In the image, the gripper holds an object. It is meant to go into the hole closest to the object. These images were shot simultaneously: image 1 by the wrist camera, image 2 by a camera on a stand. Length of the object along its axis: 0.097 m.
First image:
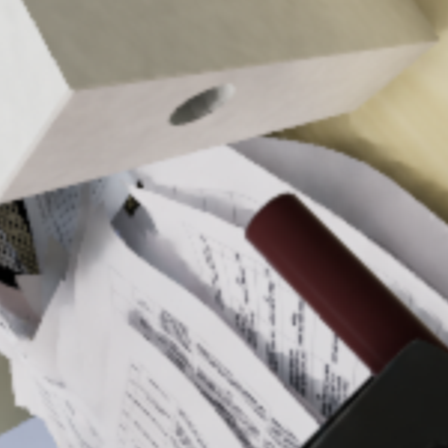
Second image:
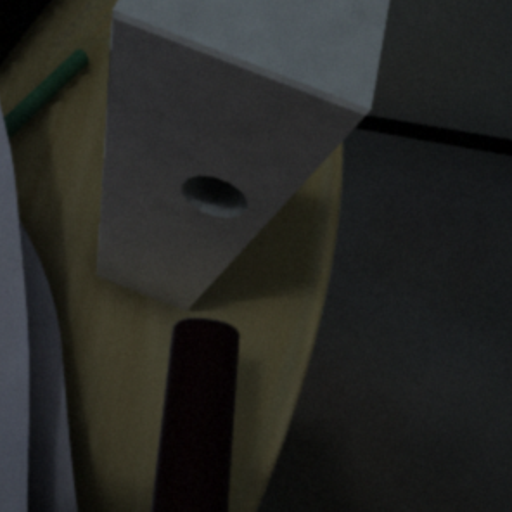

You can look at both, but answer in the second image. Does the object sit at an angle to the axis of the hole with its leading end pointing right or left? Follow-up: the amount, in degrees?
Left, 12°
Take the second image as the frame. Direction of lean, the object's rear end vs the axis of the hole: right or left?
Right
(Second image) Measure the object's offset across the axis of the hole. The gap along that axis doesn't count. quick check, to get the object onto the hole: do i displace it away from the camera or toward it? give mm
away from the camera, 4.4 mm
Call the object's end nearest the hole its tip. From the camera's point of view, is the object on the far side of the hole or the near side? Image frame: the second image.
The near side
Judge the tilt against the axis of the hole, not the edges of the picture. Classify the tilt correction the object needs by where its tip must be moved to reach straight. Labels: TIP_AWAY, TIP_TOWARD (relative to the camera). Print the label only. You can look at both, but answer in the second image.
TIP_AWAY
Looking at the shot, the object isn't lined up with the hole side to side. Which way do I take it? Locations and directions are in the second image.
Left
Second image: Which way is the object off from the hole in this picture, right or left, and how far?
Right, 5.3 mm
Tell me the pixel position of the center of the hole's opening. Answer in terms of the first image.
[202, 105]
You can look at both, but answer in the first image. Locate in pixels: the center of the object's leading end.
[264, 210]
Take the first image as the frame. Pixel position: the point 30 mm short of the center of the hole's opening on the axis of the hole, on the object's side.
[283, 243]
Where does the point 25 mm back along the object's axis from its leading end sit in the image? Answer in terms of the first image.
[371, 319]
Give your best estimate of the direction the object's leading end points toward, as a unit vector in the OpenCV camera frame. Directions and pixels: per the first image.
[-0.68, -0.68, 0.27]
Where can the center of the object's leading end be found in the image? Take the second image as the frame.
[206, 321]
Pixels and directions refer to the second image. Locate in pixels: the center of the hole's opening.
[214, 198]
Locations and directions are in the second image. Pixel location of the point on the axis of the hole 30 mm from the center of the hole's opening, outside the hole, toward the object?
[161, 351]
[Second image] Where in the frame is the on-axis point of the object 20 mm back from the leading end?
[193, 465]
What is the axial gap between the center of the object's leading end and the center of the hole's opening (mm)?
24.1 mm
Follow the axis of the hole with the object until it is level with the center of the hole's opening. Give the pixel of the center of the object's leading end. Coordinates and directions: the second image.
[245, 195]
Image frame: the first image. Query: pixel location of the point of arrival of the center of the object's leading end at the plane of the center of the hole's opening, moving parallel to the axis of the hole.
[196, 94]
